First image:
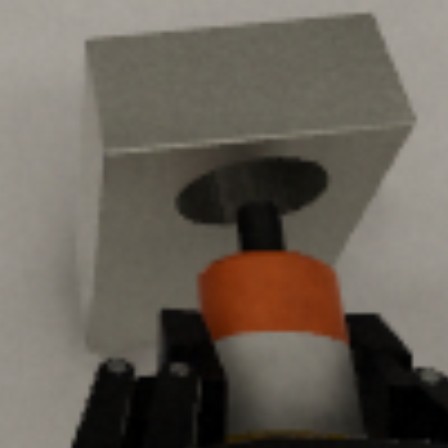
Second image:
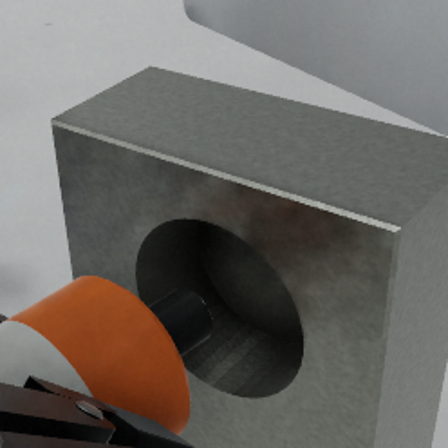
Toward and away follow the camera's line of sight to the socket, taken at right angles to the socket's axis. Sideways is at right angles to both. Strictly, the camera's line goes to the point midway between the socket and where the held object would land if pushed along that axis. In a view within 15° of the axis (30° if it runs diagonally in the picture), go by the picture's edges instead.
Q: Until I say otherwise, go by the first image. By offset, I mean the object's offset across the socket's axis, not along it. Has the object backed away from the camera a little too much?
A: No
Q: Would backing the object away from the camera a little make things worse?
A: No
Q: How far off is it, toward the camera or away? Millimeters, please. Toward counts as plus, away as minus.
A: +2.7 mm
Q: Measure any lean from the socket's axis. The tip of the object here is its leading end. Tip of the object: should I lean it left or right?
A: Left.
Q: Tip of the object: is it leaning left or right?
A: Right.
